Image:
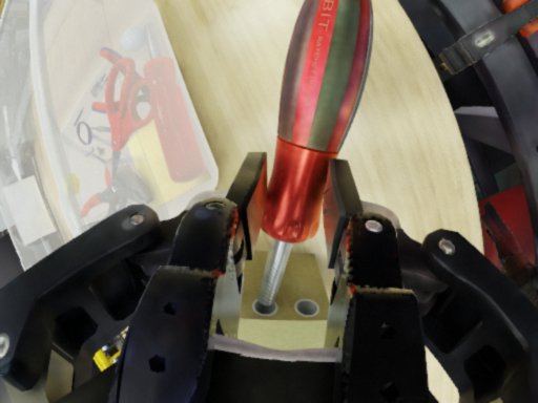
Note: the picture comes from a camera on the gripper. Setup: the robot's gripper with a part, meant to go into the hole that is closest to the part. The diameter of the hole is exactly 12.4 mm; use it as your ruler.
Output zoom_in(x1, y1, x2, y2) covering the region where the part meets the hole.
zoom_in(220, 230, 330, 340)
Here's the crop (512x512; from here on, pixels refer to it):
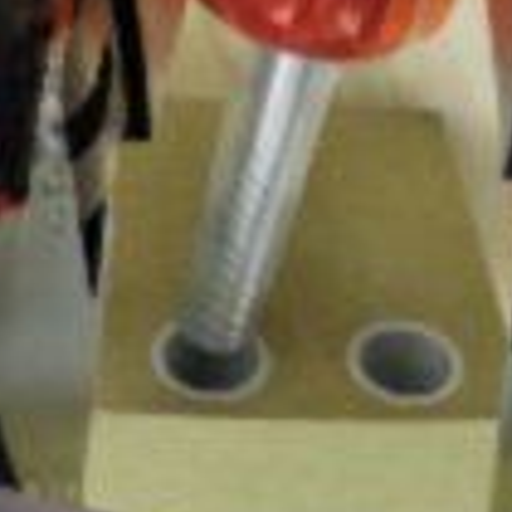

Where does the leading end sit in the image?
(215, 324)

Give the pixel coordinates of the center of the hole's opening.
(211, 356)

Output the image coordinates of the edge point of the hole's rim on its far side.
(215, 323)

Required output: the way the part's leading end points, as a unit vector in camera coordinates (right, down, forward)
[-0.19, 0.88, 0.43]

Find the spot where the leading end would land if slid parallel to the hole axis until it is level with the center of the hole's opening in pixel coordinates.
(212, 347)

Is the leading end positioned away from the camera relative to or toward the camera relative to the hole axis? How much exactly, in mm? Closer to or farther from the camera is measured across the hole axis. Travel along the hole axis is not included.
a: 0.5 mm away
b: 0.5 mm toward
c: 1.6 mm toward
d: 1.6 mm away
d

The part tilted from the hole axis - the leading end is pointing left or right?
left

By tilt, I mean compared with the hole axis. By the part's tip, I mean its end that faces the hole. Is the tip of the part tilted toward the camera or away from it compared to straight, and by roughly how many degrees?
Away from the camera, 3°

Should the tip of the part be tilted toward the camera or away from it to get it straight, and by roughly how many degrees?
Toward the camera, 3°
